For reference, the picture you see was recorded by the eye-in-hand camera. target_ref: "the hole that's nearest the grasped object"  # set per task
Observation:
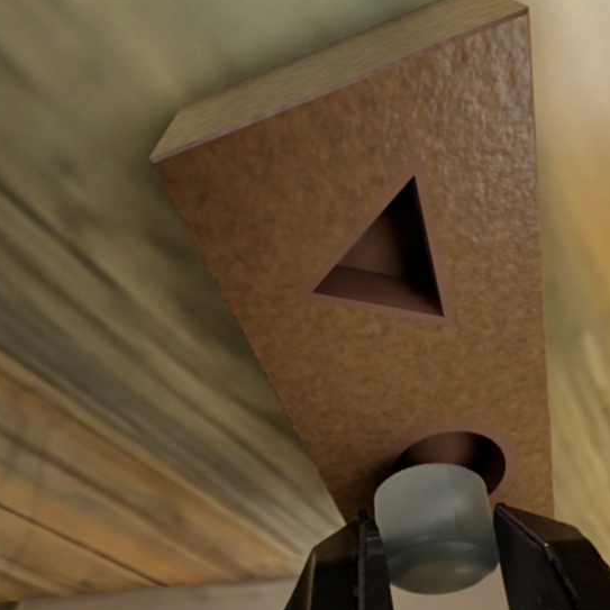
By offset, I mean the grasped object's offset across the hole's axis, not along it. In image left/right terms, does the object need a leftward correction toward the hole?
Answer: No
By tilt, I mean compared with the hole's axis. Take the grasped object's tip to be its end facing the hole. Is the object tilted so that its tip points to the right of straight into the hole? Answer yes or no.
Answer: yes
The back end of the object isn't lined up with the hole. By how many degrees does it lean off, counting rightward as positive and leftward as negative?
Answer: -4°
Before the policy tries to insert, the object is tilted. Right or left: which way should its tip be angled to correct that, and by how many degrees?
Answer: Left, 4 degrees
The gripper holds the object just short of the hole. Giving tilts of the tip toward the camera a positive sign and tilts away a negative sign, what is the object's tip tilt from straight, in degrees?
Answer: +8°
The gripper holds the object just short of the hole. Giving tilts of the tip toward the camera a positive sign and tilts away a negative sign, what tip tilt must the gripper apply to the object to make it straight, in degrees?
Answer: -8°
